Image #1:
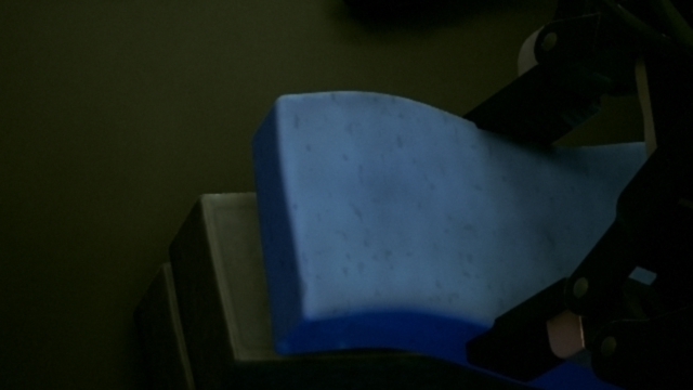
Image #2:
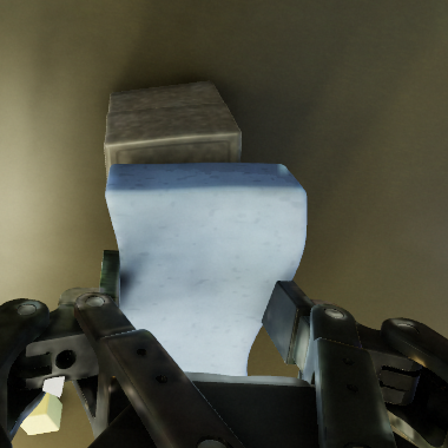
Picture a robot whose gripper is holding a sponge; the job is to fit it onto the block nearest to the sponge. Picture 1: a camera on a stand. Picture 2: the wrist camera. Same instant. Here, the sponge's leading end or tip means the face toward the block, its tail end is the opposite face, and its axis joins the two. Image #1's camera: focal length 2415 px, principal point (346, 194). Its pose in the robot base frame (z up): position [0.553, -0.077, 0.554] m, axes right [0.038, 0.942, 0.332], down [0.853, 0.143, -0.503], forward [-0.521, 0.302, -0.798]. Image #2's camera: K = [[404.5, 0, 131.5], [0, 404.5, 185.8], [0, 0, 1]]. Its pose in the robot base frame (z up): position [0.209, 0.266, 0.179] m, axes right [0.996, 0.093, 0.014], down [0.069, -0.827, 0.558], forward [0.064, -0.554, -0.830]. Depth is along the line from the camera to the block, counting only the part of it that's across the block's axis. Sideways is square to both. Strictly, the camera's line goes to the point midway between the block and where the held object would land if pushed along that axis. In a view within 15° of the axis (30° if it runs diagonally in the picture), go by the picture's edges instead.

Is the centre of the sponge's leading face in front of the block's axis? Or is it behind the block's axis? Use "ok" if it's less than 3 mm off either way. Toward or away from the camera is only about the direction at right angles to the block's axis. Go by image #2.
ok

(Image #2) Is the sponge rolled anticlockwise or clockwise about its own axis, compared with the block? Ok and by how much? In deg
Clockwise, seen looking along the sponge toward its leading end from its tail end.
clockwise, 9°

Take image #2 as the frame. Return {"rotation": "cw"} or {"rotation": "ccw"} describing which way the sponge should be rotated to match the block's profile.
{"rotation": "ccw"}

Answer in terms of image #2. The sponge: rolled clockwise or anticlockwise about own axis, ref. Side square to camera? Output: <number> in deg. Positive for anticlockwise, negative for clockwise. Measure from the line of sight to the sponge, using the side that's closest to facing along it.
-15

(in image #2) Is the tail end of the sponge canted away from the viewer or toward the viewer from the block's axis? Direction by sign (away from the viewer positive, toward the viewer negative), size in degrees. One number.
-3

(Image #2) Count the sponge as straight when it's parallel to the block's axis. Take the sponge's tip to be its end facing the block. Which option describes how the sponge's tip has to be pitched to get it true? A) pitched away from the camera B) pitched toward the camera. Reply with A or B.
B

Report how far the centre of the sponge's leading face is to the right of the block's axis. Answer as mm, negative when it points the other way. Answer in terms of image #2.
2.6

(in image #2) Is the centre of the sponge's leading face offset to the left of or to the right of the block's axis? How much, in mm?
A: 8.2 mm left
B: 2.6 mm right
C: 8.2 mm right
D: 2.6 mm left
B
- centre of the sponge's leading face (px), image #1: (457, 266)
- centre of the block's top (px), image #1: (443, 271)
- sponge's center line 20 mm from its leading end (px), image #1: (490, 228)
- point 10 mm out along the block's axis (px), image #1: (457, 252)
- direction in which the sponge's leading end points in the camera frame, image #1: [-0.38, 0.50, 0.78]
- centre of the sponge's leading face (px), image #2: (185, 274)
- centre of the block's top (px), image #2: (177, 264)
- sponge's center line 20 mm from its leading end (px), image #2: (191, 311)
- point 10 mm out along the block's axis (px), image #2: (179, 280)
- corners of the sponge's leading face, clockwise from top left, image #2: (111, 153), (298, 164), (236, 360), (102, 355)
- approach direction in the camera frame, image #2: [-0.01, -0.56, 0.83]
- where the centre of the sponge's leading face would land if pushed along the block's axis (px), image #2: (183, 262)
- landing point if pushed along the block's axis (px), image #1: (447, 279)
